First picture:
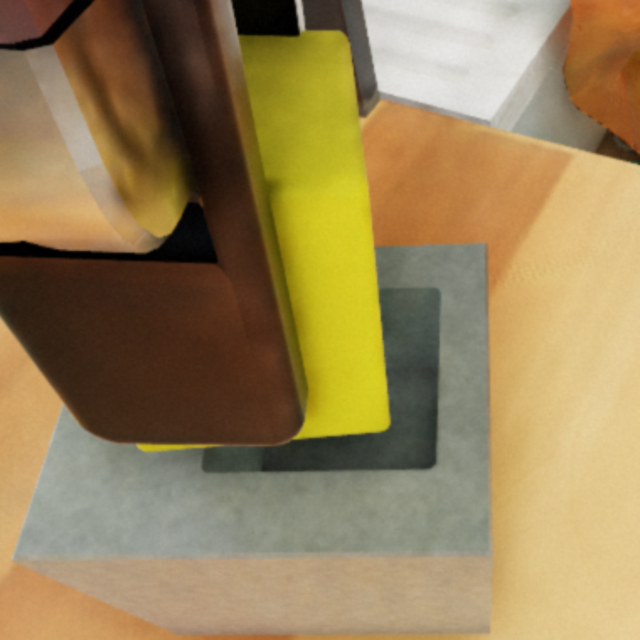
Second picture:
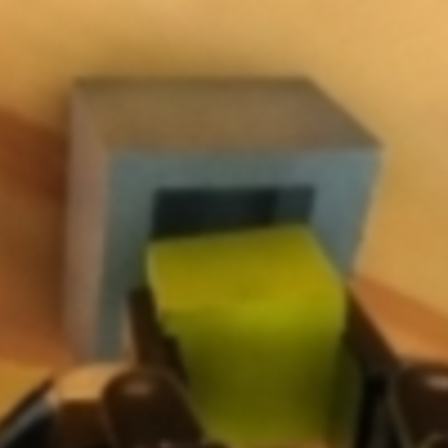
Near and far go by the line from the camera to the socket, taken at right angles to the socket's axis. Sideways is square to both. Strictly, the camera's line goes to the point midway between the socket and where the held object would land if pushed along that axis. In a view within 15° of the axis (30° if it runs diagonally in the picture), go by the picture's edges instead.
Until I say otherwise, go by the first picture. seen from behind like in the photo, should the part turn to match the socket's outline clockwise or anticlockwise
clockwise
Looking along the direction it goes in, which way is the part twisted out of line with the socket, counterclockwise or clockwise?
It's twisted 9° counterclockwise out of line.
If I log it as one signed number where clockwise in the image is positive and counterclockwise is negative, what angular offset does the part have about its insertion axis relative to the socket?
-9°
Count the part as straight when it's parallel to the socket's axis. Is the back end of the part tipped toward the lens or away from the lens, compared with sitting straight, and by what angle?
Away from the lens, 5°
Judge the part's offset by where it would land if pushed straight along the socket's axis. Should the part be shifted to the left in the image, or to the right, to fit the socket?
It should be shifted to the right.
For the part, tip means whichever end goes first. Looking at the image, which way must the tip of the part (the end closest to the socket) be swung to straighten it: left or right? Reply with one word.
right
